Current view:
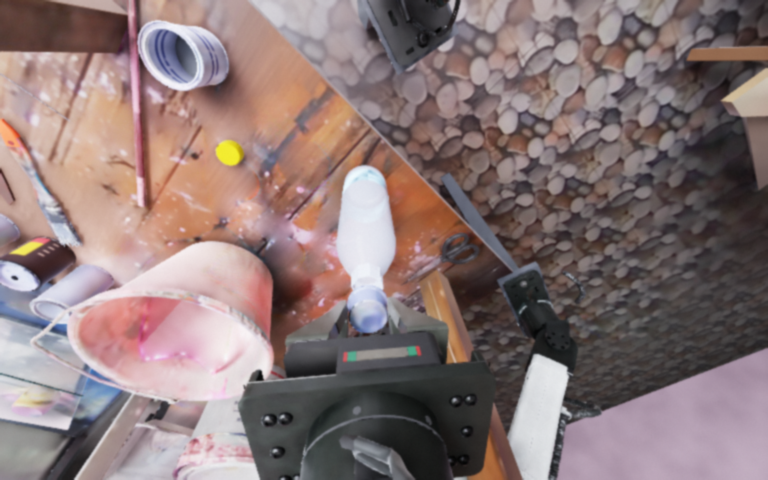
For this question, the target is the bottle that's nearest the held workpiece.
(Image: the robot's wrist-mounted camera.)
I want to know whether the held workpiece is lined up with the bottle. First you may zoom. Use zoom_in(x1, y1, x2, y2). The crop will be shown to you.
zoom_in(310, 260, 410, 360)
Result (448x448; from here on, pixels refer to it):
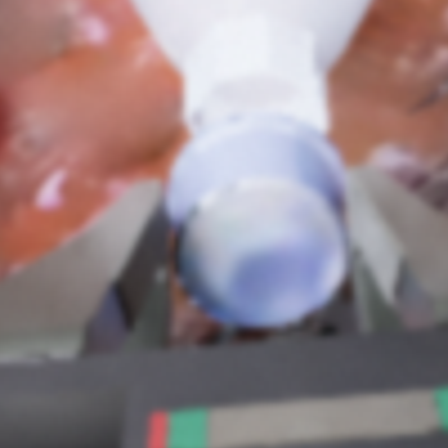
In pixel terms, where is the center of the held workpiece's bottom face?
(258, 191)
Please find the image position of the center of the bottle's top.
(256, 121)
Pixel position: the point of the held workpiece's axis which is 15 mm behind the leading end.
(261, 240)
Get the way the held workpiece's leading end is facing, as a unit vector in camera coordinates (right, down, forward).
[-0.08, -0.34, 0.94]
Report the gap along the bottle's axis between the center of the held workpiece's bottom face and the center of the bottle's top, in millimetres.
12
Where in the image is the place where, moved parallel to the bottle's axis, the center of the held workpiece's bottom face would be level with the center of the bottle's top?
(257, 142)
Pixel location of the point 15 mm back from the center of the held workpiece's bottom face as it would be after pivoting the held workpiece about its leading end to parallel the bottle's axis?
(260, 256)
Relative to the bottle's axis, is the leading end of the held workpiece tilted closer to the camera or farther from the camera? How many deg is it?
14 degrees farther
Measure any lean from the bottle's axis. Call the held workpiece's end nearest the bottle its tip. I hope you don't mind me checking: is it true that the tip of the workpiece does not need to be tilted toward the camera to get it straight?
No
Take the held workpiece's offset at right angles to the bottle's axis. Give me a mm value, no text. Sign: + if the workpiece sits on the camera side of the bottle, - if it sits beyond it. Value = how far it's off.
-6
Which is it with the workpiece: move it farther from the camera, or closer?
Move it closer to the camera, 6 mm.
